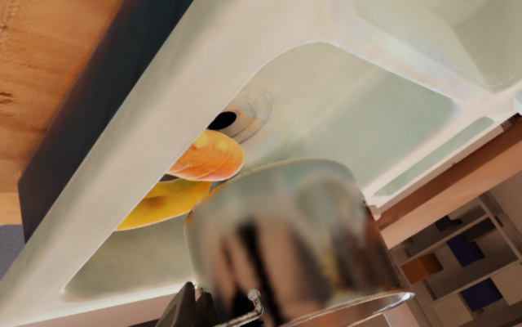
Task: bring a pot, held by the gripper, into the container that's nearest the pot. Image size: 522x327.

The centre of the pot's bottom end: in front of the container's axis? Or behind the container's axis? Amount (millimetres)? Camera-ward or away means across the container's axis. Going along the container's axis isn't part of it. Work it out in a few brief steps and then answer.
Leading end at (268, 201), container at (266, 204)
Gap along the axis ≈ 4.8 mm
Pushed straight in, it lands at (264, 193)
Its miss has a component of 10.9 px toward the viewer
Scale that way ≈ 0.65 px/mm
Offset = 10.9 / 0.65 = 16.8 mm
So: in front, 16.8 mm
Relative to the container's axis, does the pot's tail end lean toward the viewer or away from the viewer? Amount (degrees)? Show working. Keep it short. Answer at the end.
If it were straight, the pot would be seen about 70° from end-on
It's seen about 68° from end-on
Its tail end leans 70 - 68 = 2° toward the viewer, so its leading end points away from the viewer
So: toward, 2°
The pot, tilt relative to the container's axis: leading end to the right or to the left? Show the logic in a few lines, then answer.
Leading end at (268, 201)
50 mm back along its center line: (301, 297)
If it were straight, that would be at (312, 293)
The difference has a component of 11.5 px to the left
At about 2.17 px/mm, that's 11.5 / 2.17 = 5.3 mm
Its tail end leans asin(5.3 / 50) = 6° that way, so its leading end points to the right
So: right
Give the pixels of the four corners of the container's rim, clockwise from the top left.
(298, 26), (474, 107), (254, 268), (44, 308)
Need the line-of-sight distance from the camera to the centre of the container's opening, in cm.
24.1 cm
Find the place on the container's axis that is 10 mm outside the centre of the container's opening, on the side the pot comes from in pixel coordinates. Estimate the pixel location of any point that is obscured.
(273, 220)
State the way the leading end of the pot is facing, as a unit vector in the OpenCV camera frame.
[-0.30, -0.84, 0.46]
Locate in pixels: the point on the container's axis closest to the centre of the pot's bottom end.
(269, 212)
